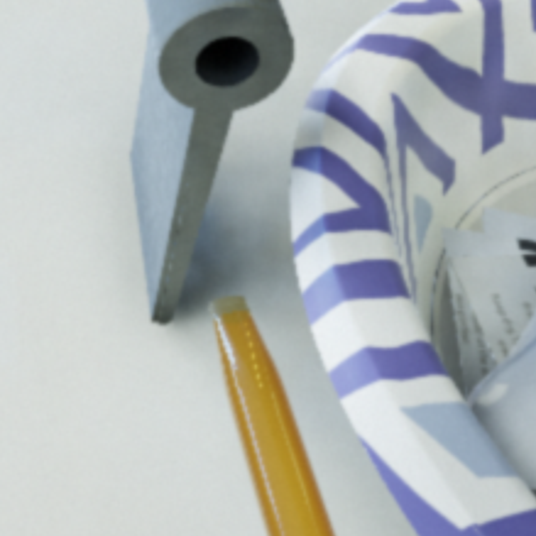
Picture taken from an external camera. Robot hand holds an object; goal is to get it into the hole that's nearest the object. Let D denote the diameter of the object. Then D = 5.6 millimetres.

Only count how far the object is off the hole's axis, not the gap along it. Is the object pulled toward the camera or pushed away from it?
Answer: pushed
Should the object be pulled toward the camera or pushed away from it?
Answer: pulled
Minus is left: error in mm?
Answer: -6 mm
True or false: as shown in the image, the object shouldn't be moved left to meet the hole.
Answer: True
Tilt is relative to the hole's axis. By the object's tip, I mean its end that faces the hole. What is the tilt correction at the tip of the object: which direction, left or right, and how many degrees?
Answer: Right, 5°
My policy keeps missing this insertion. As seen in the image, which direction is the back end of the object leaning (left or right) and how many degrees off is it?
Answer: Right, 5 degrees
